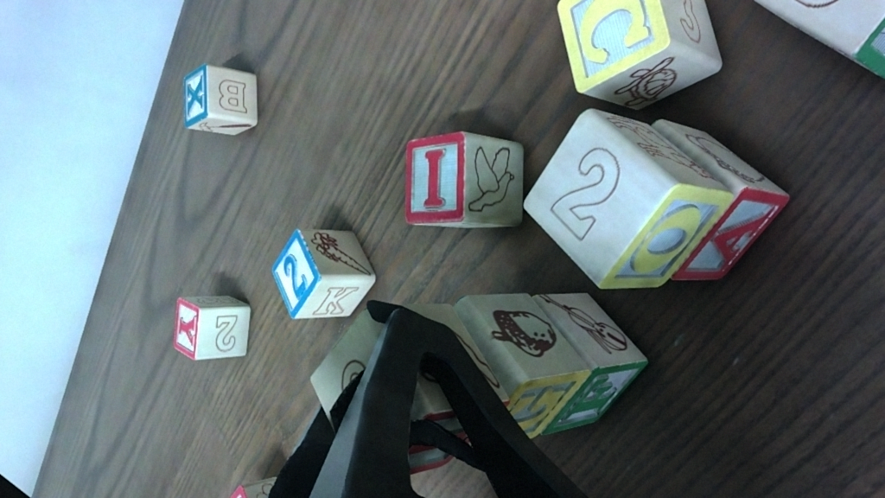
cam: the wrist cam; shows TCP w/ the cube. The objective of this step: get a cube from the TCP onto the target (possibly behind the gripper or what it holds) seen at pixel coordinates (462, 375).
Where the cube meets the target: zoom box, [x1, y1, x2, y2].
[340, 200, 610, 470]
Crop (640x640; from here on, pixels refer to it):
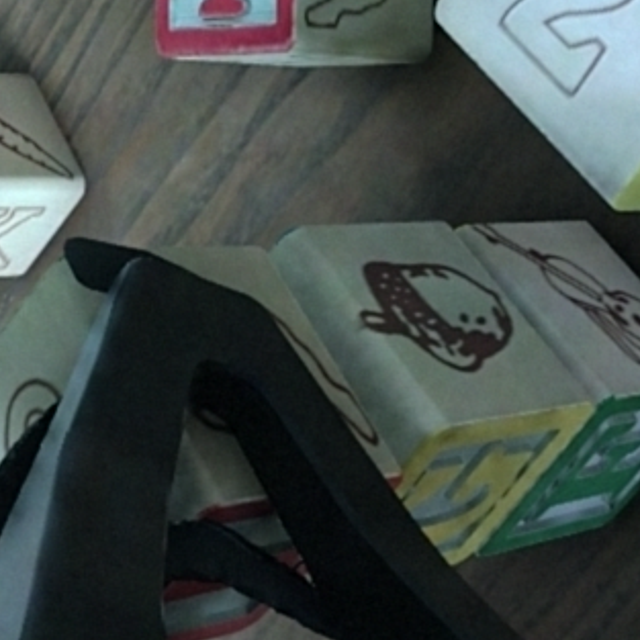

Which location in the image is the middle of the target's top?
[290, 414]

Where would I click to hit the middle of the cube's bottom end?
[260, 437]

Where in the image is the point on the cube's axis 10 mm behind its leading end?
[196, 445]

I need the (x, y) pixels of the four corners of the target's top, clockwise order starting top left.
[282, 226], [435, 434], [298, 605], [167, 397]

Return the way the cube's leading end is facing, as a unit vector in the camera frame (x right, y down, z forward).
[0.68, 0.05, 0.73]

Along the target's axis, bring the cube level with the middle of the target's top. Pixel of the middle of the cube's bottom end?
[303, 430]

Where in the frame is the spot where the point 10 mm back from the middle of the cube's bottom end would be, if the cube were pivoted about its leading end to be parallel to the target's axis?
[192, 447]

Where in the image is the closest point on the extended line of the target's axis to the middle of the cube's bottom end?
[247, 420]

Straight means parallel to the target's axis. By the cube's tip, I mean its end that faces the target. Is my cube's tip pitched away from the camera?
Yes.

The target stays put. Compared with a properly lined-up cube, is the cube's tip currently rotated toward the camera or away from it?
The tip is rotated 4° away from the camera.

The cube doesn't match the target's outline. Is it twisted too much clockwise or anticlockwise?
clockwise

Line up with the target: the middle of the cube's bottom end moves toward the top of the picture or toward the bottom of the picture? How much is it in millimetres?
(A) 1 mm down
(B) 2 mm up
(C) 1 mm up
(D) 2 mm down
B

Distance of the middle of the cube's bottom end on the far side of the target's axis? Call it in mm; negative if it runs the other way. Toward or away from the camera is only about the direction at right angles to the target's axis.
-2
